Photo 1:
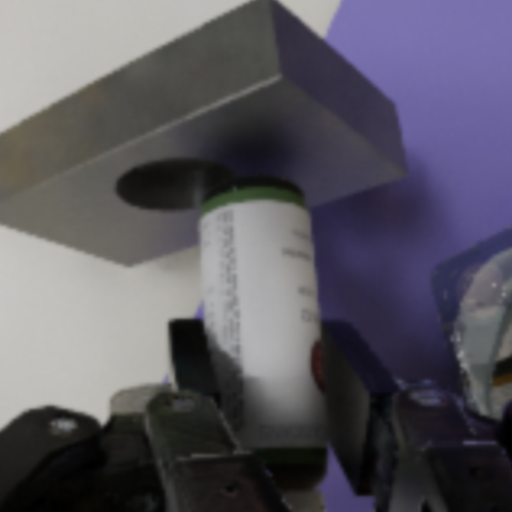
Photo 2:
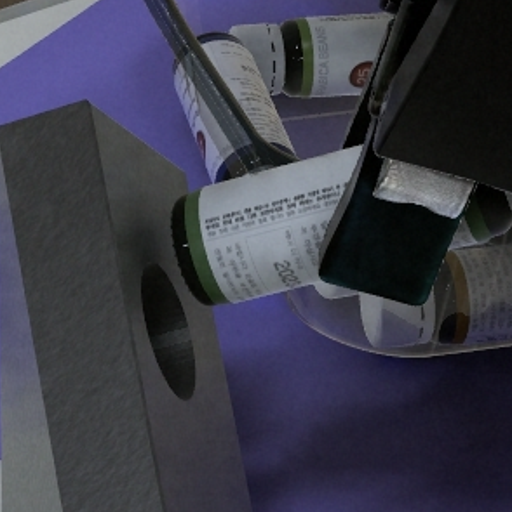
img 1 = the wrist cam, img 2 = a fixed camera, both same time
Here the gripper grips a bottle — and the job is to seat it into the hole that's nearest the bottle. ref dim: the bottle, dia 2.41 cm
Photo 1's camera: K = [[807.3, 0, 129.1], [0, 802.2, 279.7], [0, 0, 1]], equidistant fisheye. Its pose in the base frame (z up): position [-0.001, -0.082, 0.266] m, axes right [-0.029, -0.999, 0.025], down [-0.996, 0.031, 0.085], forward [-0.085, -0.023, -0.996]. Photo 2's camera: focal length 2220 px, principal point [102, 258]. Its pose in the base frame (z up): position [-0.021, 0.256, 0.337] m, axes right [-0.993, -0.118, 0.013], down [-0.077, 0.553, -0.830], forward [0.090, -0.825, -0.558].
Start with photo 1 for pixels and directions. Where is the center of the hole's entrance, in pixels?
[176, 186]

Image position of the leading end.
[252, 193]

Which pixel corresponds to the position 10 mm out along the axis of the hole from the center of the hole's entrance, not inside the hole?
[179, 226]

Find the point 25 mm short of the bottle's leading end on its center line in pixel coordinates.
[260, 302]

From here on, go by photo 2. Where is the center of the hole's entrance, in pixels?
[169, 331]

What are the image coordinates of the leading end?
[188, 252]

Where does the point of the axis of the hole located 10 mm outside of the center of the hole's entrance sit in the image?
[216, 318]

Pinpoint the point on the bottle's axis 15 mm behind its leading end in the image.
[258, 234]

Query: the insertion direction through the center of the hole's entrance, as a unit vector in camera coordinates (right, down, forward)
[-0.92, 0.26, 0.30]

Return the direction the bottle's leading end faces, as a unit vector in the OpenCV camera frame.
[-0.92, 0.24, 0.31]

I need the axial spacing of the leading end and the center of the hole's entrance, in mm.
5

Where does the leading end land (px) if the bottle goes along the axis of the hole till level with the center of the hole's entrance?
[164, 259]

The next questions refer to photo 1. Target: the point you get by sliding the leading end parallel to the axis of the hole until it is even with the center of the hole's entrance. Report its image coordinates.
[250, 172]

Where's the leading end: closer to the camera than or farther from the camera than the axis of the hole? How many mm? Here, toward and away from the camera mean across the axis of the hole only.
4 mm closer

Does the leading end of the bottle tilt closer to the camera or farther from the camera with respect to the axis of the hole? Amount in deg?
1° closer

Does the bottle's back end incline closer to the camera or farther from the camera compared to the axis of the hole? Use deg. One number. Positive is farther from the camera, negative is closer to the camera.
1

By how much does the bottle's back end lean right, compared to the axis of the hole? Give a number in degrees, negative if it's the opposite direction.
-1

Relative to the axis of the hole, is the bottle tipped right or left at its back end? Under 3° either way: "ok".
ok

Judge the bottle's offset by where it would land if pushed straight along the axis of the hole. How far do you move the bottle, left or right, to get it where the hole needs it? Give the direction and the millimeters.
17 mm left

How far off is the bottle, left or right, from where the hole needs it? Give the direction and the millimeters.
17 mm right
